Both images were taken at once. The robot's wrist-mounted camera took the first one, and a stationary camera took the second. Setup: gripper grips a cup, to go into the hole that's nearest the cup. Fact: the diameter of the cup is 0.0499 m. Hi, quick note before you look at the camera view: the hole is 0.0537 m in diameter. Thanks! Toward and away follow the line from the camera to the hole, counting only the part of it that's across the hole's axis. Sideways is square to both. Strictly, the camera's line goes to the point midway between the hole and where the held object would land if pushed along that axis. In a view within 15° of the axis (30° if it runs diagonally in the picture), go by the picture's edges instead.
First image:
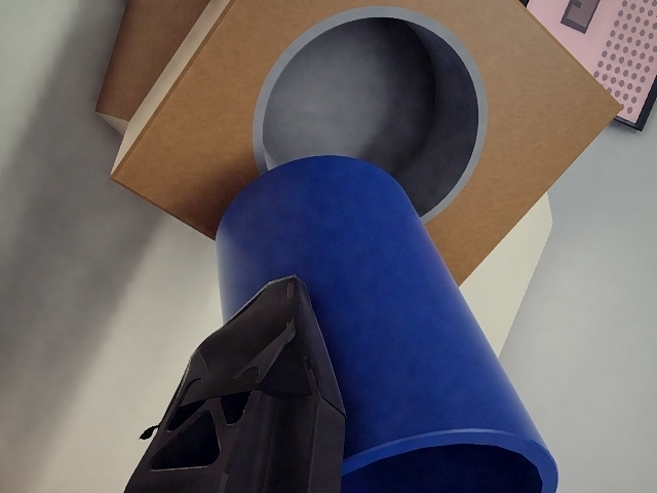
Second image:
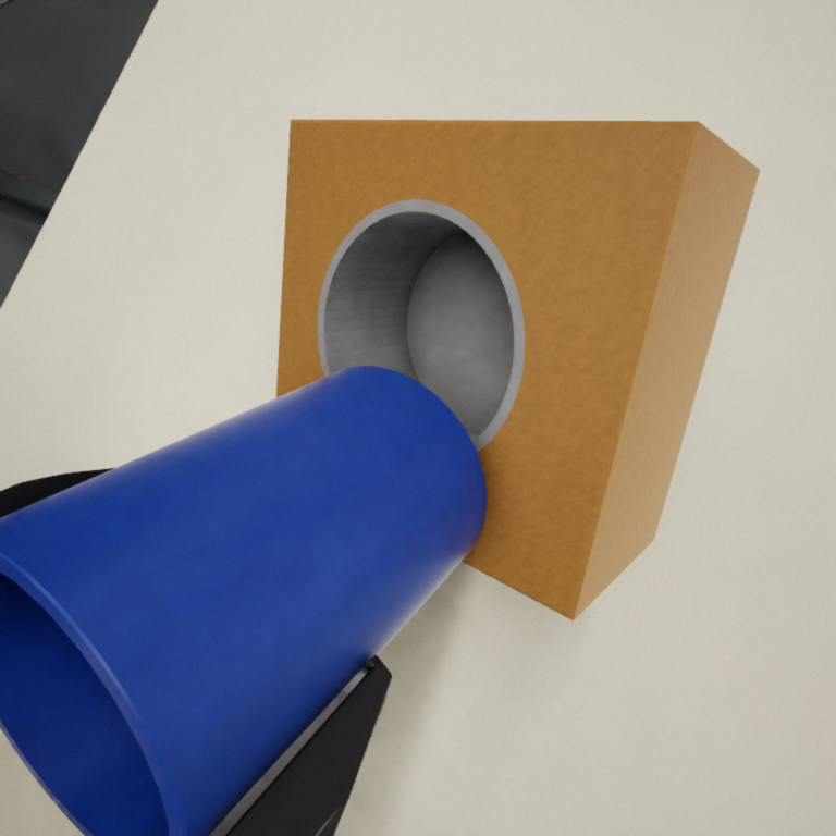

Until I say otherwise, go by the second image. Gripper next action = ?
Swing the cup's rear end 11° up in the image and 4° farther from the camera, pivoting on its leading end. Move the cup 27.6 mm up in the image and 9.6 mm closer to the camera. Then slide it straight in.

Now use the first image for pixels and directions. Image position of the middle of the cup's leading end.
(317,243)

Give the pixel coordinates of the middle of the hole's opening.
(373,134)

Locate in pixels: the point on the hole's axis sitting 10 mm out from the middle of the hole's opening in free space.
(384,147)

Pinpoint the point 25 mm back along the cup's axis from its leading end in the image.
(339,313)

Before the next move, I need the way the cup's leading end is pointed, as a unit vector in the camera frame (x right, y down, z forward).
[-0.21, -0.61, 0.76]

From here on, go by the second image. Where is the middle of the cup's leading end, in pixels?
(385,473)

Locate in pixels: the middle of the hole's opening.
(406,340)

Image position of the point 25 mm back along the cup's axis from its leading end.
(311,527)

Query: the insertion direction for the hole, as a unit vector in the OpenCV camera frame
[0.63, -0.17, 0.76]

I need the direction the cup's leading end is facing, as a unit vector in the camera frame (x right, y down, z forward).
[0.52, -0.33, 0.79]

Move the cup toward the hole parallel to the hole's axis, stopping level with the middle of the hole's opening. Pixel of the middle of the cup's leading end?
(404,467)

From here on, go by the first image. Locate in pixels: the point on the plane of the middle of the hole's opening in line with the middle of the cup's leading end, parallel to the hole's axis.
(312,232)
